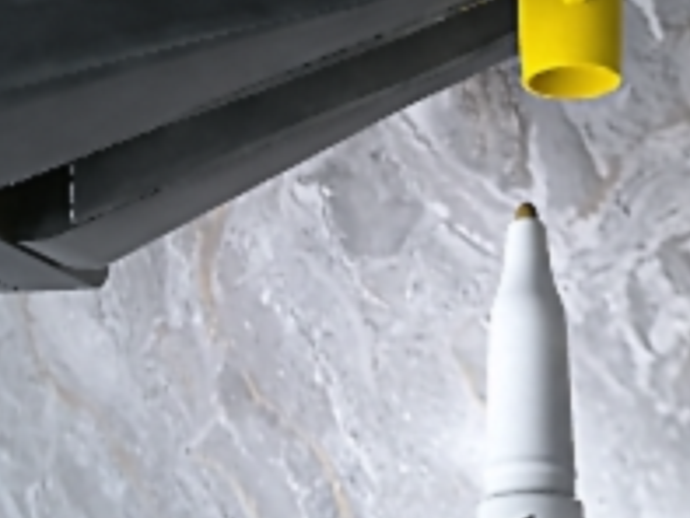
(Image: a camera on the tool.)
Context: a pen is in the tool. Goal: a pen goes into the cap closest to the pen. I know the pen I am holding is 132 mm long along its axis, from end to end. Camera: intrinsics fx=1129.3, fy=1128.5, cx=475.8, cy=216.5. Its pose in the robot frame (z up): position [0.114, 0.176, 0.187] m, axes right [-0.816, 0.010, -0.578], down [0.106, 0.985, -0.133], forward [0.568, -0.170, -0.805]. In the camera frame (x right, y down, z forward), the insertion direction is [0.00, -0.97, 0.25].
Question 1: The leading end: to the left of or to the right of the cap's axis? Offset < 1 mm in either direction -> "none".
left
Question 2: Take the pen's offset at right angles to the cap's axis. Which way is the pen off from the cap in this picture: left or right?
left
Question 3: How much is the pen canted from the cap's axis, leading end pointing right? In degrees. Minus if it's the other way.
0
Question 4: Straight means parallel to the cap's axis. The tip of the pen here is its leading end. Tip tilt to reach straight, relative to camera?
13° toward the camera.
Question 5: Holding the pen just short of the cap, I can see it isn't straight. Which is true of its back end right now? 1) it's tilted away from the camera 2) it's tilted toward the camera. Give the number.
2
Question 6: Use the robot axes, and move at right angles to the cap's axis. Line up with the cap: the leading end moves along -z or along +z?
-z
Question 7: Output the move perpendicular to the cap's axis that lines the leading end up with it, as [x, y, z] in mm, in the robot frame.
[-4.4, 0.0, -2.9]
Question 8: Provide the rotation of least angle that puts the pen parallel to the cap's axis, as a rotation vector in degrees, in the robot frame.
[-11, 0, -7]
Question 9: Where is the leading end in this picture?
(526, 202)
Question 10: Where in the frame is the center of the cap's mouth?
(572, 82)
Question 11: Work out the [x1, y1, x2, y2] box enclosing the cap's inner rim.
[529, 66, 615, 97]
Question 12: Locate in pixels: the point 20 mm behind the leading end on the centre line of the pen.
(528, 379)
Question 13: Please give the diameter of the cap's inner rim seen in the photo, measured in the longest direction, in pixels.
87
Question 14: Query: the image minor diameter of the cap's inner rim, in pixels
31
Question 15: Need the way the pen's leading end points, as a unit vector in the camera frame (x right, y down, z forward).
[0.01, -0.89, 0.46]
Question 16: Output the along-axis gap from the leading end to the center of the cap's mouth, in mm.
13.7
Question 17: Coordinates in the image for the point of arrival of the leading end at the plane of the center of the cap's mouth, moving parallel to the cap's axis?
(525, 83)
